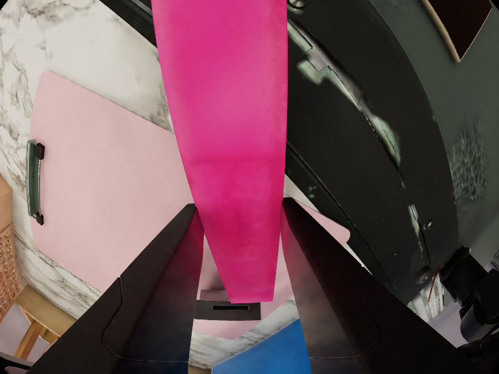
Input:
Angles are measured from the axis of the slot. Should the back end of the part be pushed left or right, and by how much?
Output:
Right, 5.0°
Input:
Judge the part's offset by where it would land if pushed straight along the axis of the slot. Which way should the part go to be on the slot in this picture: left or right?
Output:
left
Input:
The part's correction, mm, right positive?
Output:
-16.2 mm
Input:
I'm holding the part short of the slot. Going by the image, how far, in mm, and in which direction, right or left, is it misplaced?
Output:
16.2 mm, right
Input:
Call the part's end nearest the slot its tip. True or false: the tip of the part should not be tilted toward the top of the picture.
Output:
False
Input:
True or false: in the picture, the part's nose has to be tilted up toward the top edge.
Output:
True
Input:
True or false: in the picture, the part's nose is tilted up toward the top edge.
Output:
False
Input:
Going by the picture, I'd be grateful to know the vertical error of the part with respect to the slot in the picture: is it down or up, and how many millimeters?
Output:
Up, 4.5 mm
